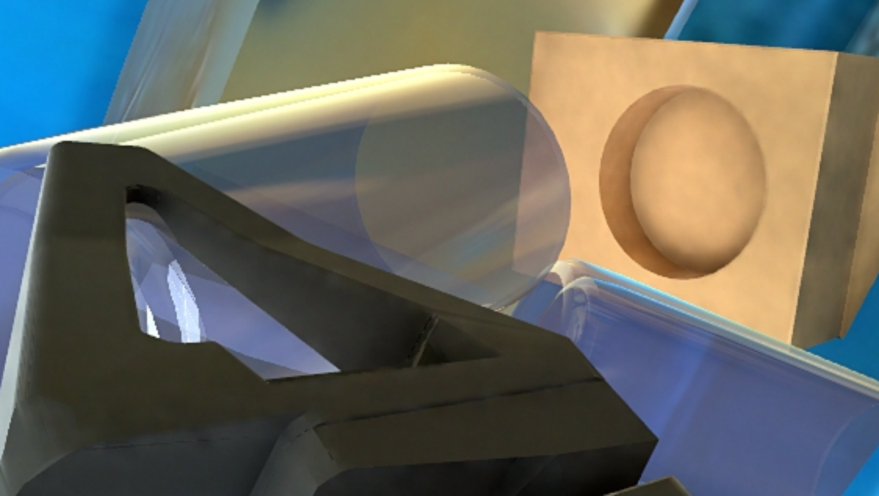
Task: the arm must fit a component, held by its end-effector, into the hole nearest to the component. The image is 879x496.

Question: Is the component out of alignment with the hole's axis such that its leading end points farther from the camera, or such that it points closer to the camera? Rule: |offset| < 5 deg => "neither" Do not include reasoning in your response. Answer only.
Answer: Farther
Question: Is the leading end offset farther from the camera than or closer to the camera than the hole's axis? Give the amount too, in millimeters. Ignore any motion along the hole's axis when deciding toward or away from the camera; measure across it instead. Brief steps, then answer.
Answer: Leading end at (455, 191), hole at (676, 183)
Gap along the axis ≈ 130.0 mm
Pushed straight in, it lands at (706, 176)
Its miss has a component of 30.4 px closer to the camera
Scale that way ≈ 2.29 px/mm
Offset = 30.4 / 2.29 = 13.3 mm
=> Closer, 13.3 mm
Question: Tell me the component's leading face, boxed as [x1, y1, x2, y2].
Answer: [351, 63, 572, 311]
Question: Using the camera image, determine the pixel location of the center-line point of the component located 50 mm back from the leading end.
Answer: (350, 232)
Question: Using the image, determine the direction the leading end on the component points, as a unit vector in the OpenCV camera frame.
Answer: [0.45, -0.24, 0.86]
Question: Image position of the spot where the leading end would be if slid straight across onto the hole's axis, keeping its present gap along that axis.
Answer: (423, 199)
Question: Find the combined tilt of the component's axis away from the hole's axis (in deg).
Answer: 19 deg
